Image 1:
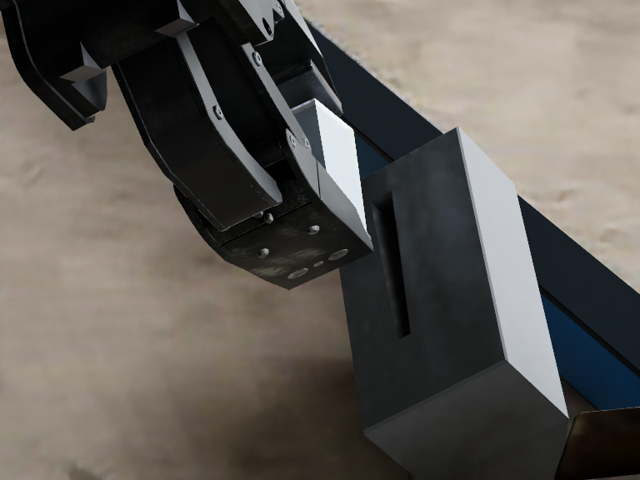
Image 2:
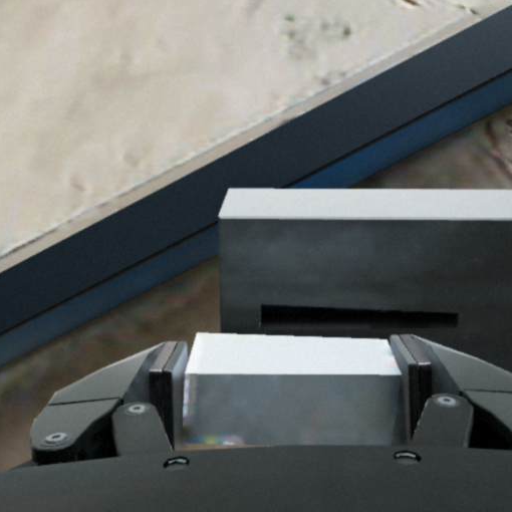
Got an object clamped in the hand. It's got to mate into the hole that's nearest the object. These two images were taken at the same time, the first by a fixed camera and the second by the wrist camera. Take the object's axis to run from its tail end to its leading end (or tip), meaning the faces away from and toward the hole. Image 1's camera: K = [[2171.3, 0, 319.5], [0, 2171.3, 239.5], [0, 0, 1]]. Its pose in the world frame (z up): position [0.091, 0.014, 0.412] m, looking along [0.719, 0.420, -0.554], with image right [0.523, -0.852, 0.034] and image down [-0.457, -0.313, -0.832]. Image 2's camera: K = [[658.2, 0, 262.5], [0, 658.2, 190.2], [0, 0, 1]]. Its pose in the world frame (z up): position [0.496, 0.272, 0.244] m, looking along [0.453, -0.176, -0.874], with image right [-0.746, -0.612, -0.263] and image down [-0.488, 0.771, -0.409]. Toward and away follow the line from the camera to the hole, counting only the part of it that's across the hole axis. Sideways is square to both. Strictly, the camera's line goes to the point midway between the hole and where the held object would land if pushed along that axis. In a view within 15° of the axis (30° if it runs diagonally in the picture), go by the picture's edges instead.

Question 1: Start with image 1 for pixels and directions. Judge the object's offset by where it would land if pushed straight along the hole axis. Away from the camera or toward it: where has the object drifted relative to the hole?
Away from it

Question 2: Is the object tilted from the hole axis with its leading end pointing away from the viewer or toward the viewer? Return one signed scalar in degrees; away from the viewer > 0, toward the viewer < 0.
-1

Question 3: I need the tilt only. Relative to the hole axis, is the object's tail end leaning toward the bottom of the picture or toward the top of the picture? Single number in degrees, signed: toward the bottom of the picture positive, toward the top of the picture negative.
0

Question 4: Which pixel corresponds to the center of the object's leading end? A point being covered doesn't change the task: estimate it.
(360, 188)

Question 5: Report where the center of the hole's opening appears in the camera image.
(394, 263)

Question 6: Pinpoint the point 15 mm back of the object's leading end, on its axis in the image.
(330, 159)

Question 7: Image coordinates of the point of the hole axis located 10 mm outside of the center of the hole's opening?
(375, 245)

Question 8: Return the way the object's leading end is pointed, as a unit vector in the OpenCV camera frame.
[0.57, 0.52, 0.64]

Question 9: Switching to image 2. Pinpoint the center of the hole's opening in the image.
(358, 316)

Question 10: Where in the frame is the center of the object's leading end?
(291, 337)

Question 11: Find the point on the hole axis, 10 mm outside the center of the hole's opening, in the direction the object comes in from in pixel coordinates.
(362, 332)

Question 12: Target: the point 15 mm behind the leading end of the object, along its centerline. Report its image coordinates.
(290, 366)

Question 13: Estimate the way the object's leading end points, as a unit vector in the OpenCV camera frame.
[0.05, -0.23, 0.97]

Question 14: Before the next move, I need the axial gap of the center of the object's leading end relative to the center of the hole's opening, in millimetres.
14.5 mm

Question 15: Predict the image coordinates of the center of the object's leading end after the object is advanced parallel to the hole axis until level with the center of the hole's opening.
(290, 313)

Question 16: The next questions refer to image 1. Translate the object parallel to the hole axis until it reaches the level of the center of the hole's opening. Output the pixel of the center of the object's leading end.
(388, 215)

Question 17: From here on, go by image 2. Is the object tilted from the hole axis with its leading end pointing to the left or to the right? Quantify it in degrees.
Right, 1 degree
